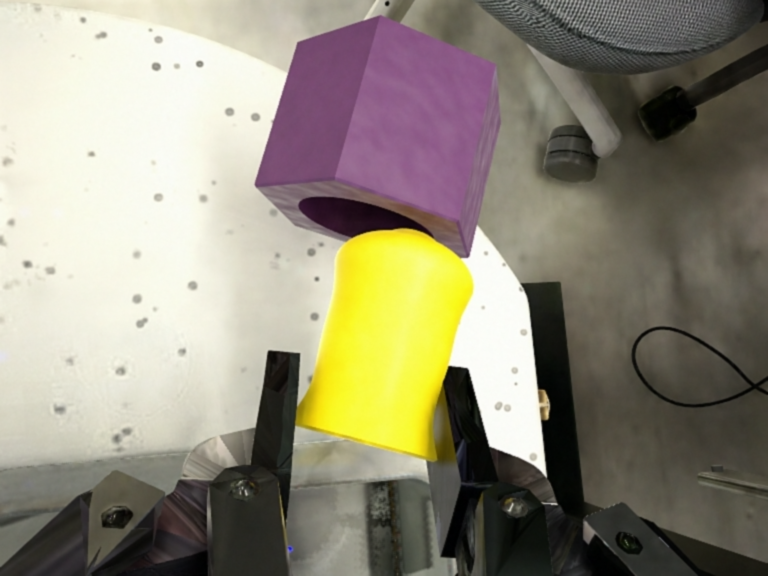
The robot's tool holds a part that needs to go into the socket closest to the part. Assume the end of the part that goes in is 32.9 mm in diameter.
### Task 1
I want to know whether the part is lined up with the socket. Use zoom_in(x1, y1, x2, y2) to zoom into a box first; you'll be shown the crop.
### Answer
zoom_in(200, 80, 670, 550)
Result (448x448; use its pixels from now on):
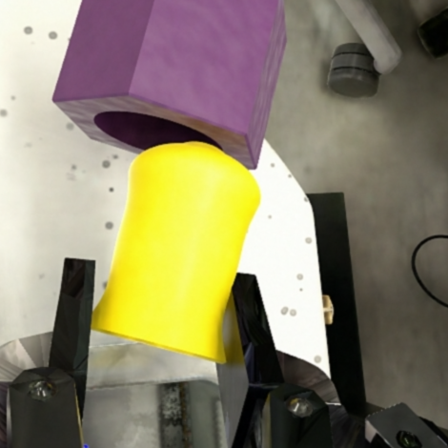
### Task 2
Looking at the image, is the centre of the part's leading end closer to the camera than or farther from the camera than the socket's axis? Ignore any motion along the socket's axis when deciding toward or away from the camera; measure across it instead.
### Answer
Closer
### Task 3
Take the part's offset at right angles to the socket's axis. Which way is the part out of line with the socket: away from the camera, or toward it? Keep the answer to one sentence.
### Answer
It is out of line toward the camera.
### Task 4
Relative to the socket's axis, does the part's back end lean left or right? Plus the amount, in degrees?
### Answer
0 degrees
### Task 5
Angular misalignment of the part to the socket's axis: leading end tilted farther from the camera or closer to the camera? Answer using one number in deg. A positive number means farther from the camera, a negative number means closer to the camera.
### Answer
+3
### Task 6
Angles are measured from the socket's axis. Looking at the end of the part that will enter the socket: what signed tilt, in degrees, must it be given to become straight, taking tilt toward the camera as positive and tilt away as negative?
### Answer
3°
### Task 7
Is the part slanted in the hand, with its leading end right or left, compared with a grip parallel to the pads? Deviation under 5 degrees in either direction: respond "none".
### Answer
Right
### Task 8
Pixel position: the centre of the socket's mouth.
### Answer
(158, 137)
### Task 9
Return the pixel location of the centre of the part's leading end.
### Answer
(204, 147)
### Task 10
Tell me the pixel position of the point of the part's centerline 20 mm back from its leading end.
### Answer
(184, 223)
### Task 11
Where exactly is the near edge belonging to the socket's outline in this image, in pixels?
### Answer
(160, 117)
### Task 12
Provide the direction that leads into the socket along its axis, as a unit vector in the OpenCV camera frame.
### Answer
[0.25, -0.95, 0.18]
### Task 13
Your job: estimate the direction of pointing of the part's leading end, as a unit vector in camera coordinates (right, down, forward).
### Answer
[0.25, -0.94, 0.23]
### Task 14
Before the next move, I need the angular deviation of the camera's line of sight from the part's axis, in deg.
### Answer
71
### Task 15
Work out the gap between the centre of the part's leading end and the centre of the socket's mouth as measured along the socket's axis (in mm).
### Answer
2.0
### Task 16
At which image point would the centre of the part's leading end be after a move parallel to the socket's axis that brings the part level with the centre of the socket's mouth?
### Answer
(206, 139)
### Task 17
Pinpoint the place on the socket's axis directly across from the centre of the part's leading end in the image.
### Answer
(156, 144)
